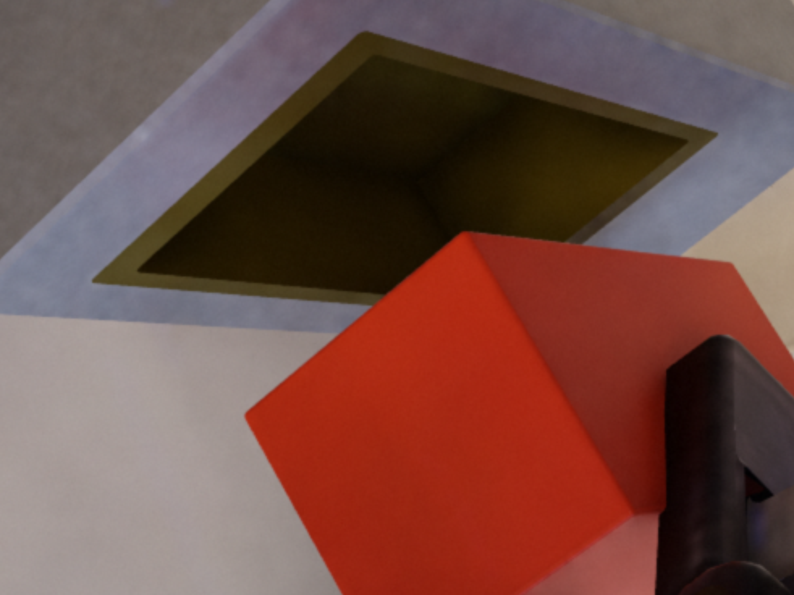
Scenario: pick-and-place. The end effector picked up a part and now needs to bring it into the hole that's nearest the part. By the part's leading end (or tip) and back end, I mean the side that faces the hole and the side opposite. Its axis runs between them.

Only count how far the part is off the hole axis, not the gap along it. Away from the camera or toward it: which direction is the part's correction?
Toward the camera.
